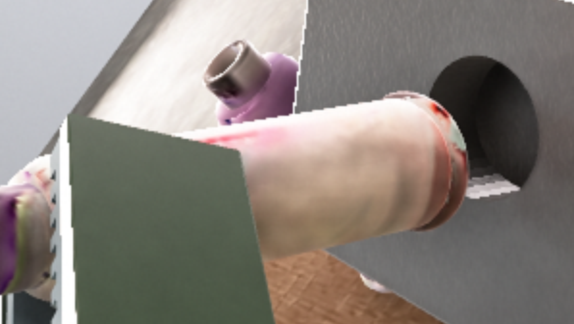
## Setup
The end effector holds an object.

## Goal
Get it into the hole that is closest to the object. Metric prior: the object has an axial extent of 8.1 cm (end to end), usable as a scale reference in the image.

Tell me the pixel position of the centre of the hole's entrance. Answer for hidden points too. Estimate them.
[479, 128]
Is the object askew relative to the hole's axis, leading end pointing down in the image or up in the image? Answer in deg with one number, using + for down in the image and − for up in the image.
-1
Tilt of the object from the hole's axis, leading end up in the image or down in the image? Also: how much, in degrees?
1 deg up
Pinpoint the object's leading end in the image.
[416, 160]
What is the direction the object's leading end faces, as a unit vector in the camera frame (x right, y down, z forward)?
[0.80, -0.07, 0.60]
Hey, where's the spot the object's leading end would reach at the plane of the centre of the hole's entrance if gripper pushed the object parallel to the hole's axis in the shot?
[475, 151]
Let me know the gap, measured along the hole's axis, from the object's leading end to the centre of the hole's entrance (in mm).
14.3
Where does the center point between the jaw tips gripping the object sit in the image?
[115, 217]
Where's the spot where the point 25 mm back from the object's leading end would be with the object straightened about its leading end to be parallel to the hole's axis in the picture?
[299, 178]
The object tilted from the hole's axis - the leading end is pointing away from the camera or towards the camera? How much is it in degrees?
1 deg away
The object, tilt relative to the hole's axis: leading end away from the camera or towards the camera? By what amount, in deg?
1 deg away
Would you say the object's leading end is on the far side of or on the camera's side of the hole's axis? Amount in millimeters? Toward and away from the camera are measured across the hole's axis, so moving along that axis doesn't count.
1.7 mm to the far side
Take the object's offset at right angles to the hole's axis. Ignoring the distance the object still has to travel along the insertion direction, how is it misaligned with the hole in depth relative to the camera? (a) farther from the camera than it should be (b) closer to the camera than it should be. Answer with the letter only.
a
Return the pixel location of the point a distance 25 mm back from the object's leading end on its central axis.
[301, 179]
